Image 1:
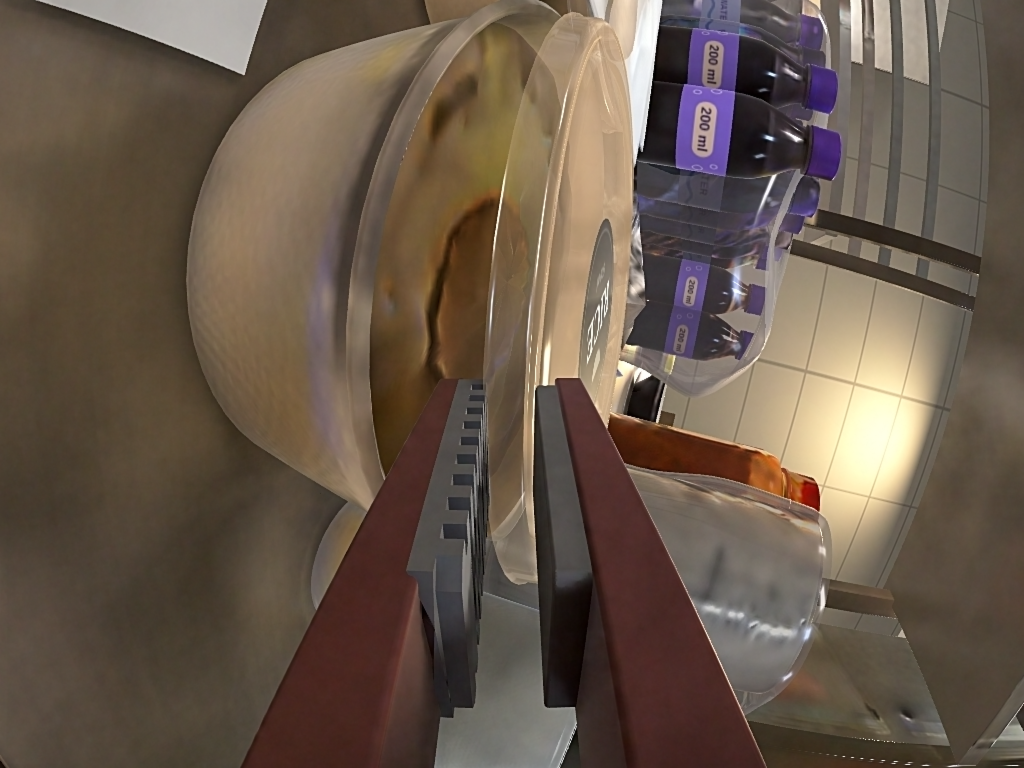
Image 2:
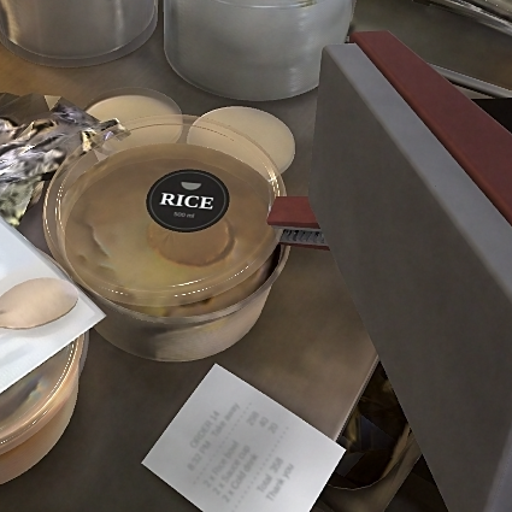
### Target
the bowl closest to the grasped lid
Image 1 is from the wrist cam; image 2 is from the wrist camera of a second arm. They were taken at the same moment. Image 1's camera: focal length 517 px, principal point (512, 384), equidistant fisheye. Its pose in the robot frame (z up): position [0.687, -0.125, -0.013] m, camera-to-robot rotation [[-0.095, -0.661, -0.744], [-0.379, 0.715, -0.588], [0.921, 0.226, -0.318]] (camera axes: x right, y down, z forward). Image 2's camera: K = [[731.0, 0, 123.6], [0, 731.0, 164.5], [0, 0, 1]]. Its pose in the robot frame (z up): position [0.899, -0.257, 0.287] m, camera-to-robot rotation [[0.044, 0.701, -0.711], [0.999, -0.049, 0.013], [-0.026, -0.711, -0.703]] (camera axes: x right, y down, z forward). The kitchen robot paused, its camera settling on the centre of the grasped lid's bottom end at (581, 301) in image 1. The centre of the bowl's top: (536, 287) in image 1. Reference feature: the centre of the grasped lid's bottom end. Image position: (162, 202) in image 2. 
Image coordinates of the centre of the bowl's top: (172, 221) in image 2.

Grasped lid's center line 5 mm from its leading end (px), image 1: (599, 304)
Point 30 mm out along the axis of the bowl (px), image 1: (650, 309)
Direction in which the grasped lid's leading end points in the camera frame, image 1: [-0.95, -0.14, 0.27]
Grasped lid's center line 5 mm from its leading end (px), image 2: (162, 196)
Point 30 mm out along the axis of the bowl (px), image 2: (173, 187)
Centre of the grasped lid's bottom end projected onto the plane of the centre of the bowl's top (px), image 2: (162, 213)
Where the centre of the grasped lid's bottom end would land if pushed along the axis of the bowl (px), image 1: (545, 295)
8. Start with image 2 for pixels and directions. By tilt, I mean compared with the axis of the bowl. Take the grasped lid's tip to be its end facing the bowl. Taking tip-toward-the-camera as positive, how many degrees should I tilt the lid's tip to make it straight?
1.9 degrees
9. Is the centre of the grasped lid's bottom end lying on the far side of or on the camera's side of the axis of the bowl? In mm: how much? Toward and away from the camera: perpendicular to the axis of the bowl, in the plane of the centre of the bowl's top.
6 mm to the far side
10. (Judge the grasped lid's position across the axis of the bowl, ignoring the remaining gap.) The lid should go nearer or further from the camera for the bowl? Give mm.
Nearer, 6 mm.
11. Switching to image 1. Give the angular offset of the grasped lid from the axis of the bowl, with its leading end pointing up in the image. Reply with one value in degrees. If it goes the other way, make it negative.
-4.7
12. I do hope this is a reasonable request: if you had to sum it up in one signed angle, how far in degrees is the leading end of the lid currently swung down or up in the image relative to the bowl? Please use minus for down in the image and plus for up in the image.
-4.7°
